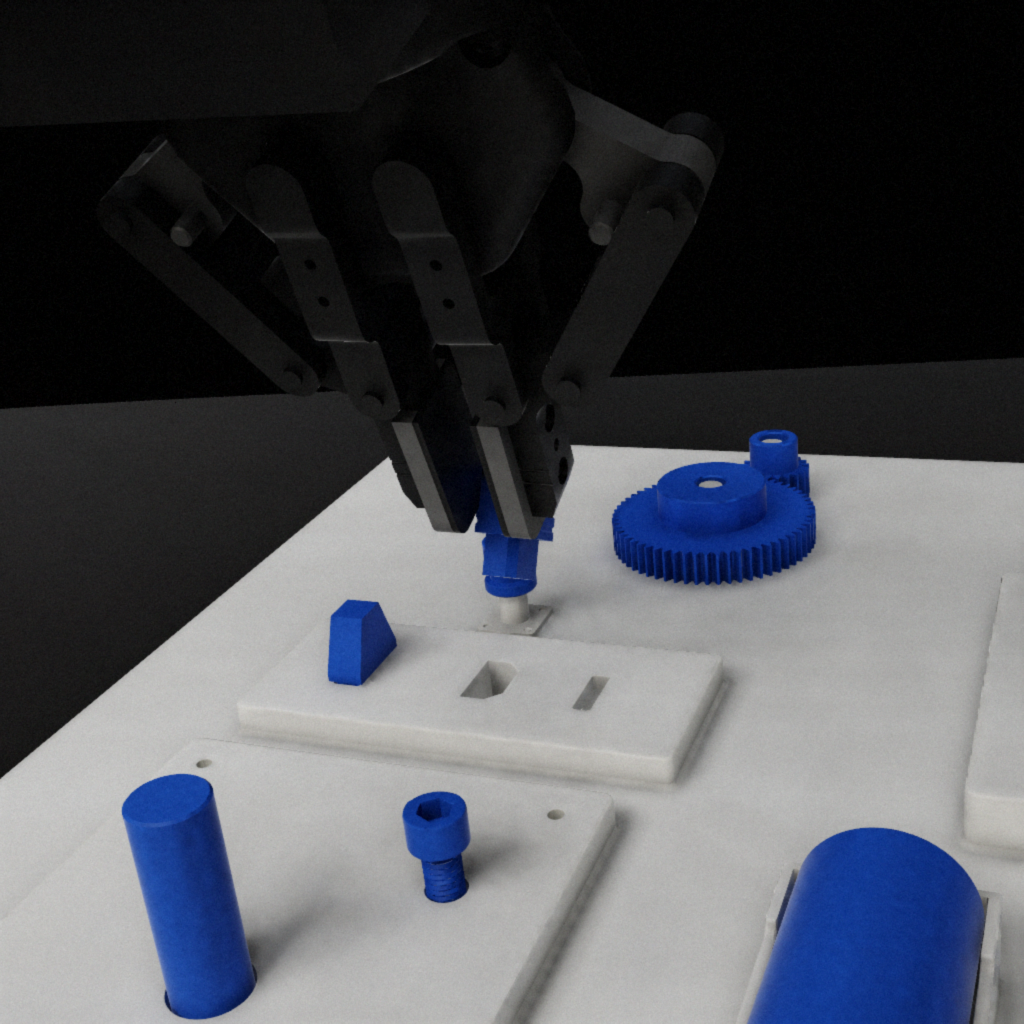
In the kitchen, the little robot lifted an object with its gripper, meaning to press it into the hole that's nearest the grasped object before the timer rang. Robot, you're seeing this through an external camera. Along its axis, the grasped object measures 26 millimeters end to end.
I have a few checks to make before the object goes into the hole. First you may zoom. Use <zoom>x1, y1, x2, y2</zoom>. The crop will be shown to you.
<zoom>370, 500, 650, 780</zoom>
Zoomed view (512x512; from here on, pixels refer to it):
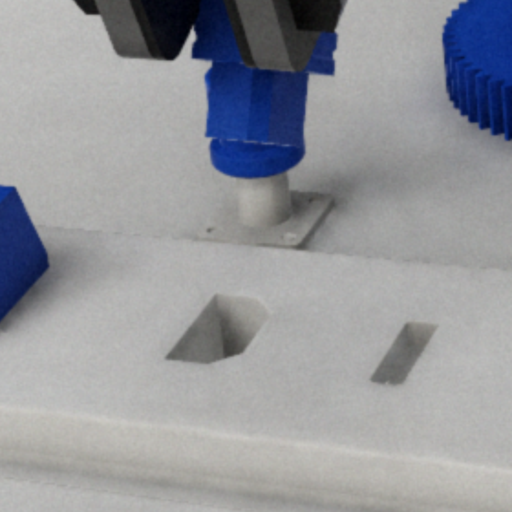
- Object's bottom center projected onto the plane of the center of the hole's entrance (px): [279, 335]
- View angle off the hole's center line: 61°

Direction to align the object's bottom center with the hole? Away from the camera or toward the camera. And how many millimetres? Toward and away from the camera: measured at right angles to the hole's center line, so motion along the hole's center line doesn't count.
4 mm away

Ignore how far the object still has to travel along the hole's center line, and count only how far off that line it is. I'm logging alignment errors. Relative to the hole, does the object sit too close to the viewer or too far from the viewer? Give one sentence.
It sits too close to the viewer.

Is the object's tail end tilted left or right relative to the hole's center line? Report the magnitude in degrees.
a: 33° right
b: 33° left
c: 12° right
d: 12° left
c

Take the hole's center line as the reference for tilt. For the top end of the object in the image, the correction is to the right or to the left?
left
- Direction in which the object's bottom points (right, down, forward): [-0.09, 0.99, -0.06]
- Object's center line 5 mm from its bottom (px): [260, 105]
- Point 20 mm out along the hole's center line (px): [207, 201]
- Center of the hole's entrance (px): [223, 328]

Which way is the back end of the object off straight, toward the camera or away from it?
Away from the camera, by 26°.

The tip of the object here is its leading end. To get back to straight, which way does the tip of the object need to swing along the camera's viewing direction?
Away from the camera
